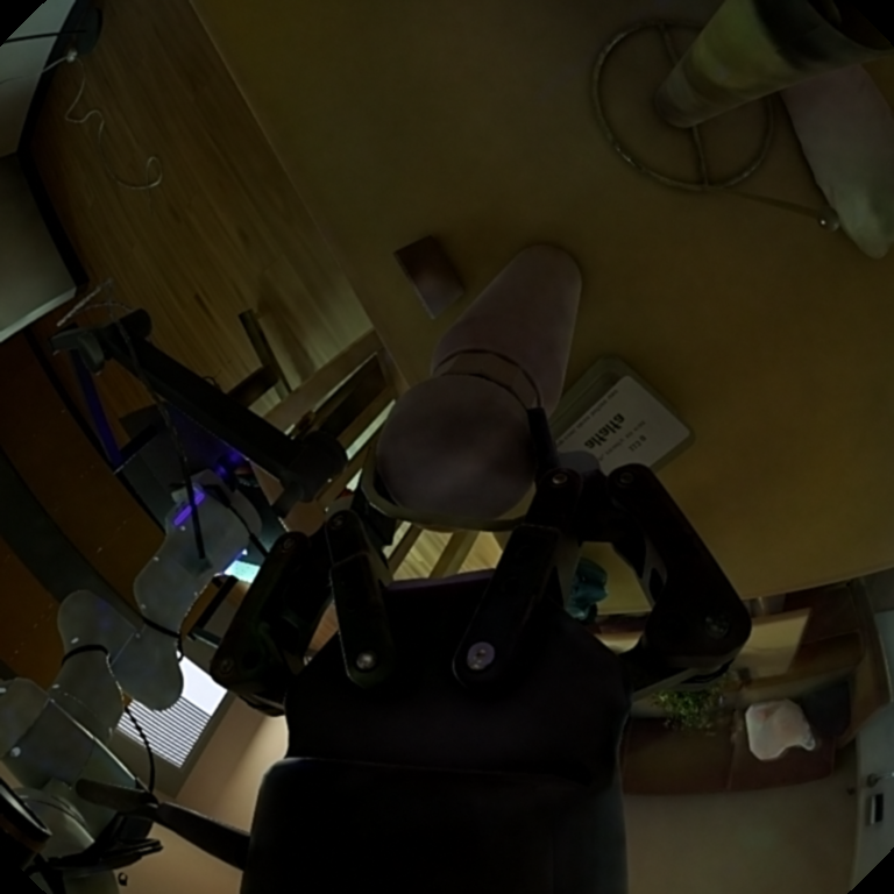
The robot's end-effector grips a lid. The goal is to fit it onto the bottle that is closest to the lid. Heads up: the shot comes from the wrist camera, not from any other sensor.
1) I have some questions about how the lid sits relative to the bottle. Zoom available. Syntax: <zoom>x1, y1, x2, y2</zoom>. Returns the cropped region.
<zoom>320, 300, 640, 620</zoom>
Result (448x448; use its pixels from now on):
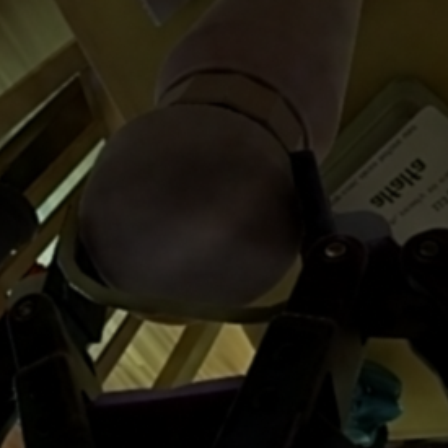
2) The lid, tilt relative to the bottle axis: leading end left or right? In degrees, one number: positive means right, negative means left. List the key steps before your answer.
Leading end at (193, 199)
30 mm back along its center line: (188, 269)
If it were straight, that would be at (155, 271)
The difference has a component of 28.0 px right
At about 4.12 px/mm, that's 28.0 / 4.12 = 6.8 mm
Its back end leans asin(6.8 / 30) = 13° that way, so its leading end points left
=> -13
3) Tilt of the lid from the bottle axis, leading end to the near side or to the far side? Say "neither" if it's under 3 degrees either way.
Far side
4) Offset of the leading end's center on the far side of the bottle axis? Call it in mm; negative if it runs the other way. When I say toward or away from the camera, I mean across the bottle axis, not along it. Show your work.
Leading end at (193, 199), bottle at (213, 171)
Gap along the axis ≈ 20.4 mm
Pushed straight on, it lands at (213, 160)
Its miss has a component of 10.8 px to the near side
Scale that way ≈ 2.53 px/mm
Offset = 10.8 / 2.53 = 4.3 mm
=> -4.3
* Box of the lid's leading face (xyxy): [89, 103, 298, 277]
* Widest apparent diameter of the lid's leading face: 209 px
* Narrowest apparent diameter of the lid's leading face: 174 px
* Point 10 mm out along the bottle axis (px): (203, 190)
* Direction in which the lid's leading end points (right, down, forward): [0.06, -0.57, 0.82]
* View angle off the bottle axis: 38 degrees
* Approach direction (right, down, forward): [0.33, -0.60, 0.73]
